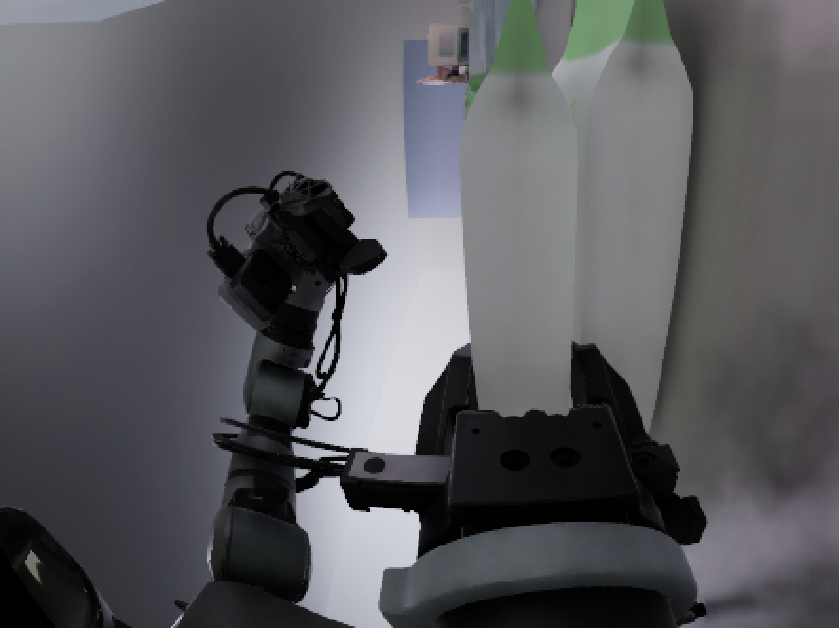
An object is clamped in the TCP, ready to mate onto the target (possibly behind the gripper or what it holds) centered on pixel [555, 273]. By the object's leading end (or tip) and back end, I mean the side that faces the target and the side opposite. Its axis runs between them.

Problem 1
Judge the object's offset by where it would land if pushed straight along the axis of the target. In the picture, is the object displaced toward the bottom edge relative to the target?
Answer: Yes
